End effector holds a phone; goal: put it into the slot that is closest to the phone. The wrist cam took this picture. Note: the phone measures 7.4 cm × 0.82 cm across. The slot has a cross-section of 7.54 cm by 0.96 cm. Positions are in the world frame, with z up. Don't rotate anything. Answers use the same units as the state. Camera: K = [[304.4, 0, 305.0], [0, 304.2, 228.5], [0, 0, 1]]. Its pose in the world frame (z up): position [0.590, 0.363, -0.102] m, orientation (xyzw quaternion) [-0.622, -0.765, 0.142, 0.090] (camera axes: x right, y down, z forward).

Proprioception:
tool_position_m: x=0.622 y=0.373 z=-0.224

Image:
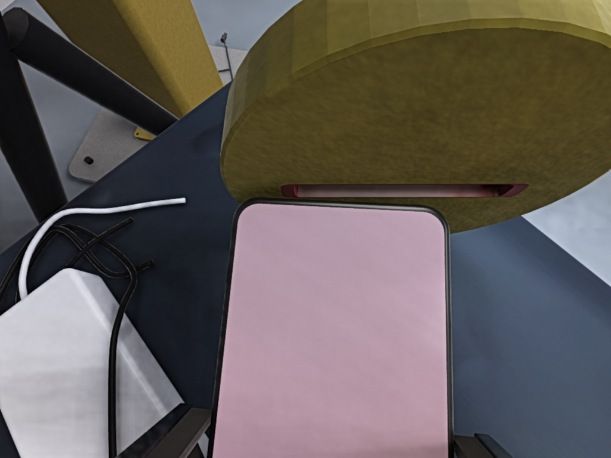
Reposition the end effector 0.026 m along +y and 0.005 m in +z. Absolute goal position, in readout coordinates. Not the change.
x=0.622 y=0.399 z=-0.219
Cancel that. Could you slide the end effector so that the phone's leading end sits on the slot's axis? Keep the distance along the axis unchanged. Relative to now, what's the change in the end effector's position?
x=-0.004 y=0.021 z=0.000
